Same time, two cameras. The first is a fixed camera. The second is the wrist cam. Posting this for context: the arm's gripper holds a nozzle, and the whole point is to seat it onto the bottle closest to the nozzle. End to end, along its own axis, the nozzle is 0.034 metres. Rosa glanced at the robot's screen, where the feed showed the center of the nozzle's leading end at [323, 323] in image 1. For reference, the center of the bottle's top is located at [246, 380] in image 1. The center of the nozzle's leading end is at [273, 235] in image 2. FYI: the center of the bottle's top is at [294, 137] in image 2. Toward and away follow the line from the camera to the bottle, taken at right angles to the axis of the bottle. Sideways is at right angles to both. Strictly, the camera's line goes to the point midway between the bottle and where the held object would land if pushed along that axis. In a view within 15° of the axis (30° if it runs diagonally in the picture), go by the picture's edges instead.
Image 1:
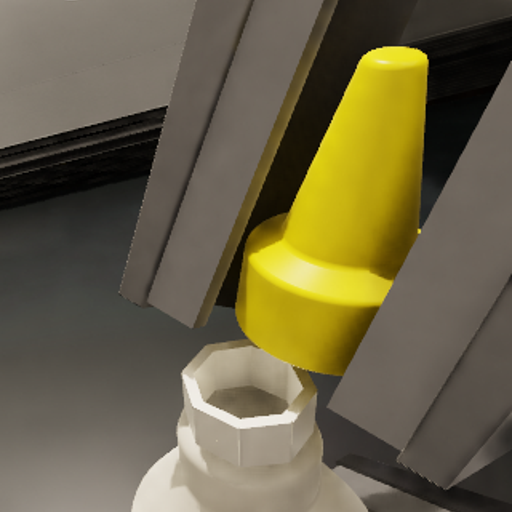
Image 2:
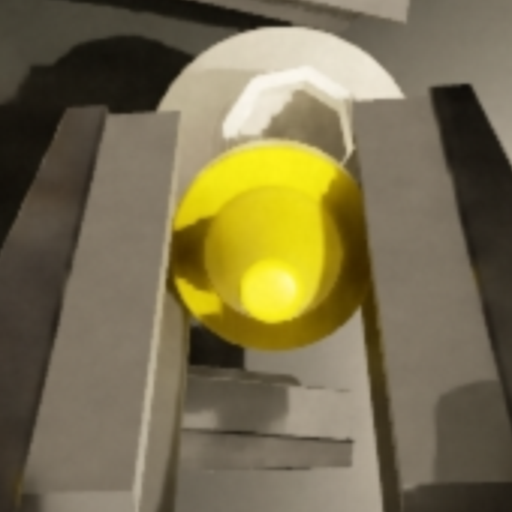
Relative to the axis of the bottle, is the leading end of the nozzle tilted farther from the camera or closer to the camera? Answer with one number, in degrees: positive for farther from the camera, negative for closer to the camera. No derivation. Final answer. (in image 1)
-5
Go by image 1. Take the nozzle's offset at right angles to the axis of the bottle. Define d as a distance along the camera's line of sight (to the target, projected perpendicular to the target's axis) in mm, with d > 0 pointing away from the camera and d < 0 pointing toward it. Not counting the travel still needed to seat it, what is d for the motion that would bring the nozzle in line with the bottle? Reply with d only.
-7.0
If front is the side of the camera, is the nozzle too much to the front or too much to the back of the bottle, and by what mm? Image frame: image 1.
Too much to the back, 7.0 mm.
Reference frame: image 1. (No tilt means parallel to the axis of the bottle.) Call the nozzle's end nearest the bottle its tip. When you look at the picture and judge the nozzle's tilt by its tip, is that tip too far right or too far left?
The tip is too far left.
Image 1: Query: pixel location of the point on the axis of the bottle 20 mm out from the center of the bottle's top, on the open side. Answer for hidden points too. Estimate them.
[245, 262]
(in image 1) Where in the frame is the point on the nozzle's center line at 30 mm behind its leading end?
[384, 93]
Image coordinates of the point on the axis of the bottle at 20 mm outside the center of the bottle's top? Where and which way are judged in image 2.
[304, 120]
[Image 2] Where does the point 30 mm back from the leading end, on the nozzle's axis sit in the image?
[271, 283]
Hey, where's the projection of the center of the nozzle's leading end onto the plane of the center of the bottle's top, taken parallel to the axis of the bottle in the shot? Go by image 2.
[271, 235]
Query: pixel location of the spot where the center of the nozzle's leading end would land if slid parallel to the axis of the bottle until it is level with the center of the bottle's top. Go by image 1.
[321, 348]
